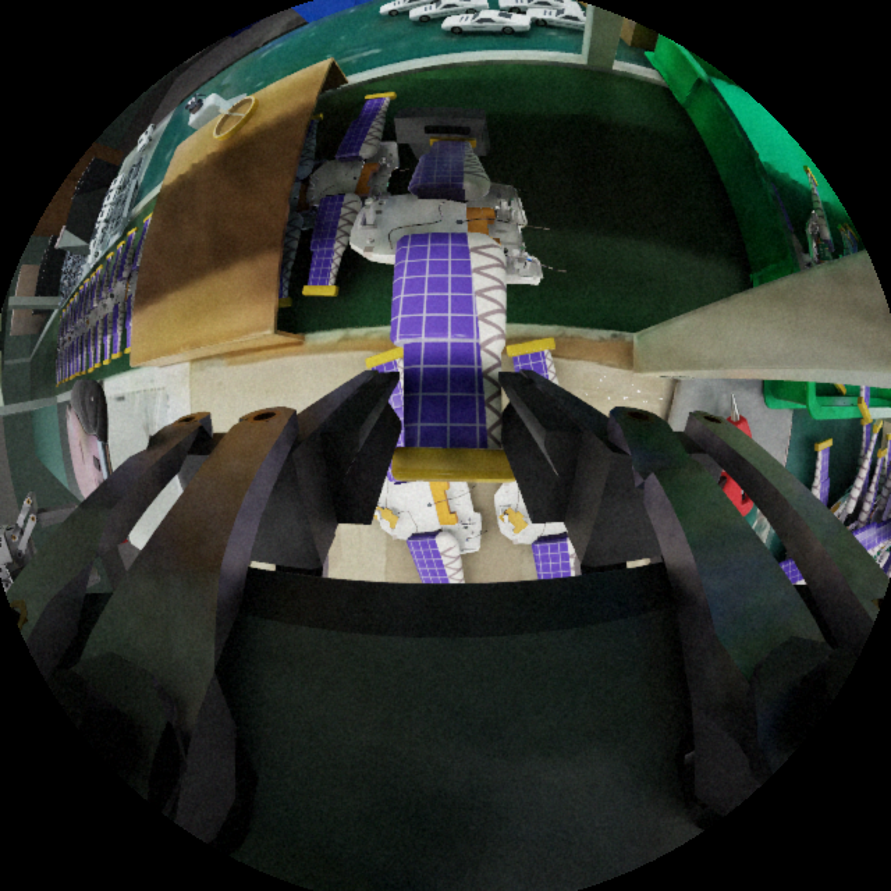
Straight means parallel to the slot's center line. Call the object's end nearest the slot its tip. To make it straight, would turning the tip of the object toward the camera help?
Yes
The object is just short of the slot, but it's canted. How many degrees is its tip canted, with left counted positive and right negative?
+2.7°
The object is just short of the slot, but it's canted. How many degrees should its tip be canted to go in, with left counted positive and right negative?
-2.7°
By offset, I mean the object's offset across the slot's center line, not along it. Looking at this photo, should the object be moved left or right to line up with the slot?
It should be moved left.
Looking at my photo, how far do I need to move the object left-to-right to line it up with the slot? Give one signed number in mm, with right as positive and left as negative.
-6.7 mm
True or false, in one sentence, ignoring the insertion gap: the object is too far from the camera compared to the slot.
True, it is too far from the camera.
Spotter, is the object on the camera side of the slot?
No
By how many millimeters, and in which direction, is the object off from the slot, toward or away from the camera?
5.0 mm away from the camera
